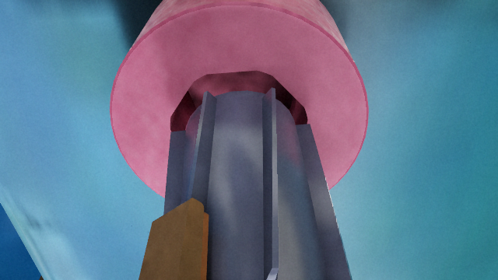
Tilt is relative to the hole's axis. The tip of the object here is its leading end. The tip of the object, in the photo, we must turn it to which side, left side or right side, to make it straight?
right
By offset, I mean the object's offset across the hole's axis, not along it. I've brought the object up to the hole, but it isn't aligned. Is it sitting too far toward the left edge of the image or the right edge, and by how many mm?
The right edge, 0.7 mm
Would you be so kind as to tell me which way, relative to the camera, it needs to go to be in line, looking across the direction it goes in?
Away from the camera
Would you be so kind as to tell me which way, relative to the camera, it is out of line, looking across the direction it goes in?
Toward the camera
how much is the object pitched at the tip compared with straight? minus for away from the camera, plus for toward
+8°
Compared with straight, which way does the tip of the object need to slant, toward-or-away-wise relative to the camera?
Away from the camera
